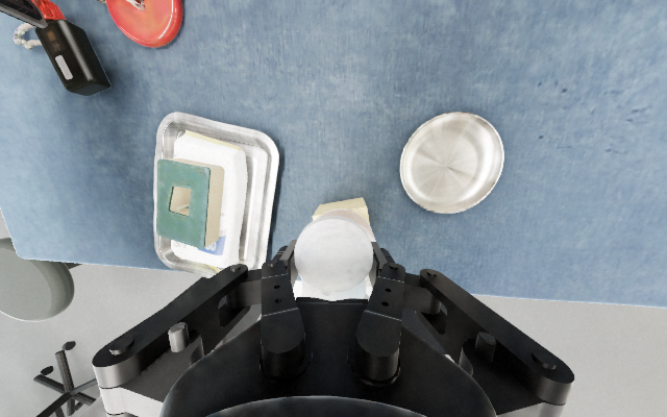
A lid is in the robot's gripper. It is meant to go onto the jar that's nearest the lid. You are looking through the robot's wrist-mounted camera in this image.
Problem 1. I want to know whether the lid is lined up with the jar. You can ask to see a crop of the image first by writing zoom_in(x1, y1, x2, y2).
zoom_in(200, 110, 450, 360)
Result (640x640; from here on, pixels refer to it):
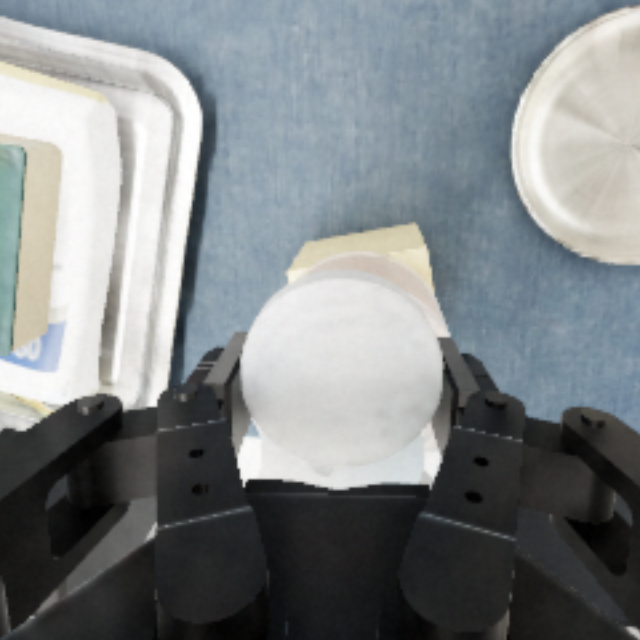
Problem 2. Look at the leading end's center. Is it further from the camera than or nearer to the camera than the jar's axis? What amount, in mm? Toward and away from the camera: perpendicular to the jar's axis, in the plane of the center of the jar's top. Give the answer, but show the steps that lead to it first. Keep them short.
Leading end at (342, 361), jar at (341, 453)
Gap along the axis ≈ 2.3 mm
Pushed straight on, it lands at (342, 357)
Its miss has a component of 95.4 px nearer to the camera
Scale that way ≈ 3.18 px/mm
Offset = 95.4 / 3.18 = 30.0 mm
Answer: Nearer, 30.0 mm
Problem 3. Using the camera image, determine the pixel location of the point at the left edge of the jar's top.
(259, 442)
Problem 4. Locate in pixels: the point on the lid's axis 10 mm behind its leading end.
(341, 378)
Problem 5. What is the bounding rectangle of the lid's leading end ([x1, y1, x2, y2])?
[247, 269, 437, 445]
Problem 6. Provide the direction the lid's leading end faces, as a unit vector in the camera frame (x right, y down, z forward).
[0.01, -0.22, 0.97]
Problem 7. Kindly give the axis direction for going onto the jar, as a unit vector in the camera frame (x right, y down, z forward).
[0.07, -0.23, 0.97]
